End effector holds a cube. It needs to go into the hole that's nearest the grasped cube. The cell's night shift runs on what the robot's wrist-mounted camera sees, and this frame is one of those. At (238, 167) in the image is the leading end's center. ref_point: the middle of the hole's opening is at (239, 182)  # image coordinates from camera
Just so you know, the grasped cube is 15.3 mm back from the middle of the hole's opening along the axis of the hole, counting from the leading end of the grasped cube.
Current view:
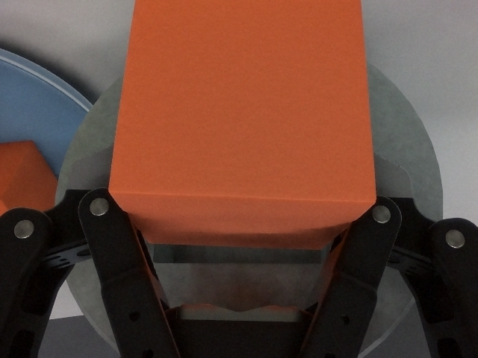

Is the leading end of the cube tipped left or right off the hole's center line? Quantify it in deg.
left, 7.7°
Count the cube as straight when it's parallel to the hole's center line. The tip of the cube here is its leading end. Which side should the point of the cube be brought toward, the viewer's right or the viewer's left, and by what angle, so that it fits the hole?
The viewer's right, 7.7°
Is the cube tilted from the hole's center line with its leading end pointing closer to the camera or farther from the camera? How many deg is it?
farther, 3.2°
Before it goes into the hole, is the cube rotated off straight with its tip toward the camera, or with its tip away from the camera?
It's rotated with its tip away from the camera.
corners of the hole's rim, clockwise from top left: (166, 113), (319, 108), (326, 263), (152, 263)
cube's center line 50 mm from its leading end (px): (244, 99)
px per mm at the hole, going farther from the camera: 2.3
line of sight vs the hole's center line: 21.7°
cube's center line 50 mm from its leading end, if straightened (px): (218, 96)
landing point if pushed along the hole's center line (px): (242, 181)
